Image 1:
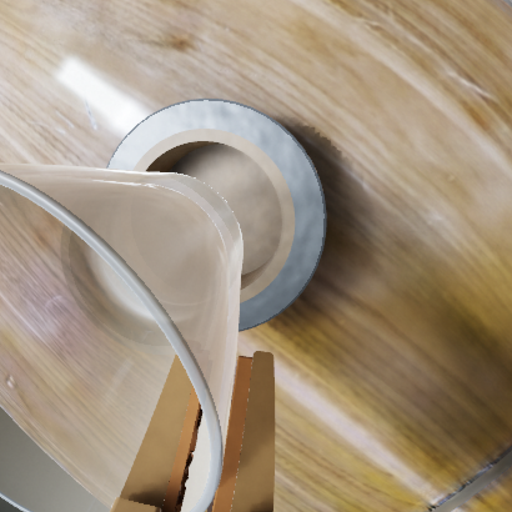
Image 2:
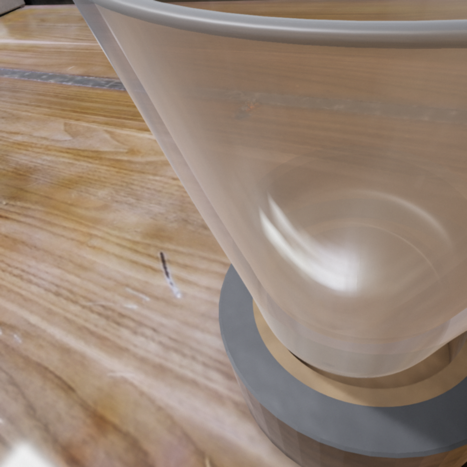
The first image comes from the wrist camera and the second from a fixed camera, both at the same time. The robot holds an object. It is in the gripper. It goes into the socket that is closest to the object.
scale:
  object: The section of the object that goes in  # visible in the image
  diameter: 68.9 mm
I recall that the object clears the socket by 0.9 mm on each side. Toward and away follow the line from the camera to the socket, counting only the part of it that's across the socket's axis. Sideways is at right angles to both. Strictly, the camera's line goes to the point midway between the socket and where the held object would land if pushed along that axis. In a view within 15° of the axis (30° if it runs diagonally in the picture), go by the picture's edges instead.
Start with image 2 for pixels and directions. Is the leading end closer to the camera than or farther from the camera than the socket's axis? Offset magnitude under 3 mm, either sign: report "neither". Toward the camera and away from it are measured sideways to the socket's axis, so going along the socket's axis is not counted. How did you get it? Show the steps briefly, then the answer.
Image 2: leading end at [349, 289], socket at [361, 294]
Image 1: leading end at [173, 243], socket at [202, 221]
Let g be the gap along the axis, d the offset away from image 2's camera, and s the offset to the right in image 2
s ≈ -4.4 mm
In image 2 it looks 1.0 mm out along the axis: 0.58 g + 0.81 d + 0.02 s = 1.0
In image 1 it looks 14.8 mm out along the axis: 0.32 g - 0.74 d - 0.59 s = 14.8
Solving: g = 15.5 mm, d = -9.8 mm
=> closer
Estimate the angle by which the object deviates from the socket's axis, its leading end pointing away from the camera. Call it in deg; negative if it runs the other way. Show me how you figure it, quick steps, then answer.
If it were straight, the object would be seen about 36° from end-on
It's seen about 31° from end-on
Its back end leans 36 - 31 = 5° closer to the camera, so its leading end points farther from the camera
=> 5
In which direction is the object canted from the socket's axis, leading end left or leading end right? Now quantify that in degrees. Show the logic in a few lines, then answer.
Leading end at [349, 289]
50 mm back along its center line: [367, 180]
If it were straight, that would be at [357, 166]
The difference has a component of 11.7 px right
At about 4.45 px/mm, that's 11.7 / 4.45 = 2.6 mm
Its back end leans asin(2.6 / 50) = 3° that way, so its leading end points left
=> 3° left
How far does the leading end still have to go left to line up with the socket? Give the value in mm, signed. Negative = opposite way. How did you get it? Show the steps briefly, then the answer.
Leading end at [349, 289], socket at [361, 294]
Gap along the axis ≈ 15.6 mm
Pushed straight in, it lands at [347, 314]
Its miss has a component of 12.6 px left
Scale that way ≈ 2.88 px/mm
Offset = 12.6 / 2.88 = 4.4 mm
=> -4.4
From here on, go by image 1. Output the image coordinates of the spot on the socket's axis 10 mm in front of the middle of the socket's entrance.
[195, 224]
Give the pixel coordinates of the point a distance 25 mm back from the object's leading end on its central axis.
[149, 263]
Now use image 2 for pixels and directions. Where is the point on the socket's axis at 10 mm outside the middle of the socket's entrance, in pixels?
[363, 277]
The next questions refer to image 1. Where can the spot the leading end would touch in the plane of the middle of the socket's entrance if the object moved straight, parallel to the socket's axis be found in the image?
[185, 236]
